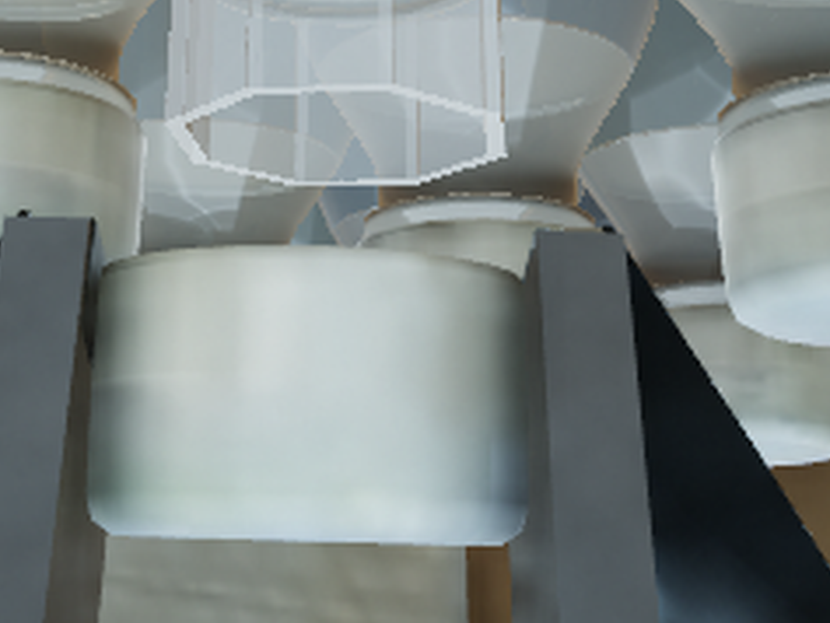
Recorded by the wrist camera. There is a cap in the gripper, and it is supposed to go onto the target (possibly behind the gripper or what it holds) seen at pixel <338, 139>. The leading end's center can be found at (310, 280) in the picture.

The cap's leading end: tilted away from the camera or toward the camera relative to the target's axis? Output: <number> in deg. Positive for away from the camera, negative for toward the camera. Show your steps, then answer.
If it were straight, the cap would be seen about 77° from end-on
It's seen about 82° from end-on
Its tail end leans 82 - 77 = 5° away from the camera, so its leading end points toward the camera
Answer: -5
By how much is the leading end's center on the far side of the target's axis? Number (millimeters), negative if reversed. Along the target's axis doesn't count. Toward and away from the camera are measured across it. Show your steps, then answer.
Leading end at (310, 280), target at (338, 139)
Gap along the axis ≈ 10.2 mm
Pushed straight on, it lands at (312, 149)
Its miss has a component of 10.2 px away from the camera
Scale that way ≈ 3.86 px/mm
Offset = 10.2 / 3.86 = 2.6 mm
Answer: 2.6
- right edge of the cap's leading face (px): (526, 285)
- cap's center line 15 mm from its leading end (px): (306, 492)
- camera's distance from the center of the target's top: 13.1 cm
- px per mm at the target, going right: 13.0
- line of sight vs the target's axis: 73°
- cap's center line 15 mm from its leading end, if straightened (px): (307, 491)
